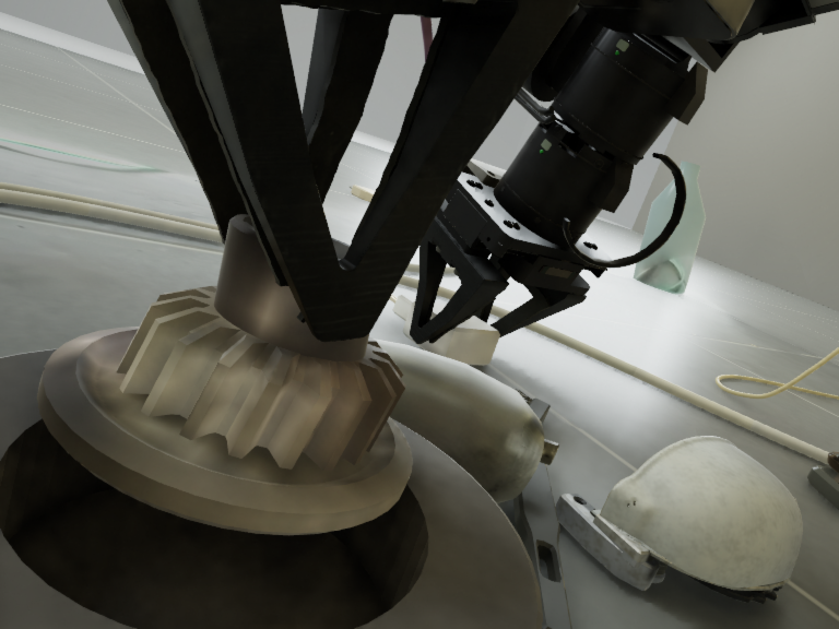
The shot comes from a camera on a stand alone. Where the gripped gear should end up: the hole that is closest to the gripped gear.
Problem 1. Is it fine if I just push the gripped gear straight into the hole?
No. Swing the gripped gear's tail end 3° left, pivoting on its lower end. Move the gripped gear 3.1 mm right and 17.4 mm closer to the camera. Then guide it straight in.
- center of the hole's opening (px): x=235, y=485
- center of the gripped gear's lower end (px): x=237, y=427
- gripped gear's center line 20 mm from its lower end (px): x=267, y=347
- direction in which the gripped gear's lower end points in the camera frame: [-0.37, 0.90, 0.21]
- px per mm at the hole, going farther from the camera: 2.8
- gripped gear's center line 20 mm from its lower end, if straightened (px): x=261, y=346
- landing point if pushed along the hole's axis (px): x=233, y=441
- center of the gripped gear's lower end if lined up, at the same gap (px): x=240, y=470
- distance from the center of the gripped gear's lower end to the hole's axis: 17.6 mm
